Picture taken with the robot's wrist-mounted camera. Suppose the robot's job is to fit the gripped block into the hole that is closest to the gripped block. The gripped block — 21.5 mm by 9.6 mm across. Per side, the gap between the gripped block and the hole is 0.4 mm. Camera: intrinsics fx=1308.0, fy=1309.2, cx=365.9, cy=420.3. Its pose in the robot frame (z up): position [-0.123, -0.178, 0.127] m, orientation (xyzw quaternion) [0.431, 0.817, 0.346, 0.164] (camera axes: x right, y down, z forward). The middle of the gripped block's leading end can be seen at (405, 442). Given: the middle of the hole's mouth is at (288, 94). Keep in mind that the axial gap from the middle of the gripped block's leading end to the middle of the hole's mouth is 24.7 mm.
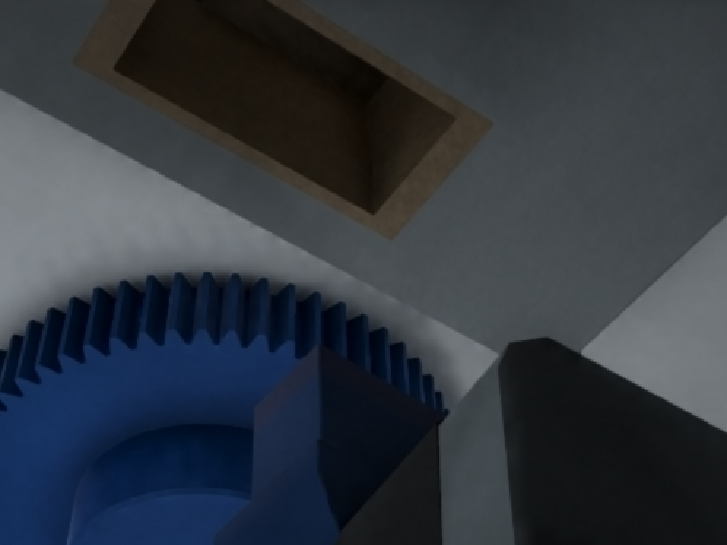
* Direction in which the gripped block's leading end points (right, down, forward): [-0.04, -0.70, 0.71]
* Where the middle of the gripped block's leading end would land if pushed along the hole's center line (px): (388, 209)
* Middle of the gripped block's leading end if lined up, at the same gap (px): (283, 323)
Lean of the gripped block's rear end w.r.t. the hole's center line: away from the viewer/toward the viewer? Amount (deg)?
1° toward
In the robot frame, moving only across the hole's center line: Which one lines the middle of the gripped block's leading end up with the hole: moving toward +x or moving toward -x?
-x
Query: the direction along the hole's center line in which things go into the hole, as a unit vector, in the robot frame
[0.00, 0.00, -1.00]
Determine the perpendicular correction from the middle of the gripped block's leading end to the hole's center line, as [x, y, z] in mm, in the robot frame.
[-4.0, -11.7, 0.0]
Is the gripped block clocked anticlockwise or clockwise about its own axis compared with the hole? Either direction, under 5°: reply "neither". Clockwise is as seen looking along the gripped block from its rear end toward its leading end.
neither
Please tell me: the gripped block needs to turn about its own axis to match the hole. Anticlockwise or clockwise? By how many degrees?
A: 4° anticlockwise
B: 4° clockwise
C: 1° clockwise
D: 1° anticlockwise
A
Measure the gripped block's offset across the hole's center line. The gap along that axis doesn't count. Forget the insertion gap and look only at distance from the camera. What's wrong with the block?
Too far from the camera.
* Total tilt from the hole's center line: 1°
